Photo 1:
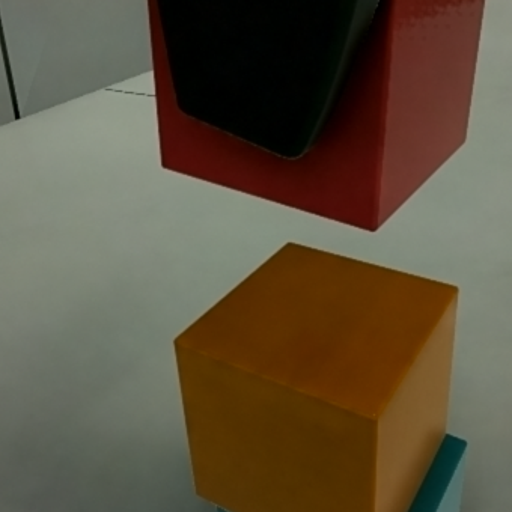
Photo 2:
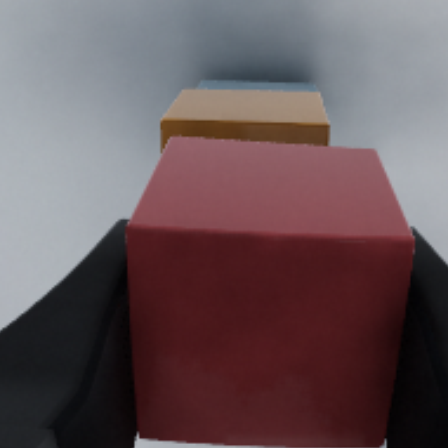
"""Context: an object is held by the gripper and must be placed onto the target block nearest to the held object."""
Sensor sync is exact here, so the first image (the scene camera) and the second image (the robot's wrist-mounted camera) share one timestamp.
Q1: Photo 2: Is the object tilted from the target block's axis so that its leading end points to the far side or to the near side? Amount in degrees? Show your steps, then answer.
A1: Leading end at [269, 236]
30 mm back along its center line: [267, 316]
If it were straight, that would be at [267, 308]
The difference has a component of 8.0 px to the far side
At about 5.36 px/mm, that's 8.0 / 5.36 = 1.5 mm
Its rear end leans asin(1.5 / 30) = 3° that way, so its leading end points to the near side
=> 3° to the near side

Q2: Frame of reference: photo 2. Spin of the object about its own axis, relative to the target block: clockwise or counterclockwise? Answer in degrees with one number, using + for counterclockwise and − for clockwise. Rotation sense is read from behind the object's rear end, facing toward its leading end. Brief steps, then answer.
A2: Across its leading end, its midline runs from [169, 230] to [368, 239]
Matched to the target block, that would run from [169, 232] to [368, 237]
So it's rolled about 1° clockwise
=> -1

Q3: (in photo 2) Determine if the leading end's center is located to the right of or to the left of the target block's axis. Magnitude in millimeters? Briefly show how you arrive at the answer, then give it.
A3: Leading end at [269, 236], target block at [243, 202]
Gap along the axis ≈ 28.5 mm
Pushed straight on, it lands at [270, 189]
Its miss has a component of 26.1 px right
Scale that way ≈ 4.16 px/mm
Offset = 26.1 / 4.16 = 6.3 mm
=> 6.3 mm right

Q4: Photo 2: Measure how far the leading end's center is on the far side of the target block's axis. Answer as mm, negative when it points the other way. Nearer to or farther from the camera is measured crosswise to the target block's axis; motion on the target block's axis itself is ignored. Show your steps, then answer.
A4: Photo 2: leading end at [269, 236], target block at [243, 202]
Photo 1: leading end at [322, 156], target block at [323, 311]
Let g be the gap along the axis, d the offset away from photo 2's camera, and s the offset to the right in photo 2
s ≈ 6.3 mm
In photo 2 it looks 6.1 mm out along the axis: 0.35 g + 0.94 d - 0.05 s = 6.1
In photo 1 it looks 27.3 mm out along the axis: 0.81 g - 0.31 d + 0.5 s = 27.3
Solving: g = 28.4 mm, d = -3.7 mm
=> -3.7
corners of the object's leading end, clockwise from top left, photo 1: [159, 169], [286, 103], [466, 144], [375, 236]
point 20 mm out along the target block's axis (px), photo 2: [238, 234]
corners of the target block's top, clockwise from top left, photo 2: [158, 118], [331, 123], [323, 278], [162, 273]
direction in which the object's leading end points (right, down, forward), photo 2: [-0.01, -0.24, 0.97]
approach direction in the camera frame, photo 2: [-0.01, -0.19, 0.98]
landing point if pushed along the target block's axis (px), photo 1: [324, 289]

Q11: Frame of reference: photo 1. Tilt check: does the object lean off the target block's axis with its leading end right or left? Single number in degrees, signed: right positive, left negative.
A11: -3

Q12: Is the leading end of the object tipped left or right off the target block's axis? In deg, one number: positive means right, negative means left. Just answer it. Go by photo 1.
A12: -3
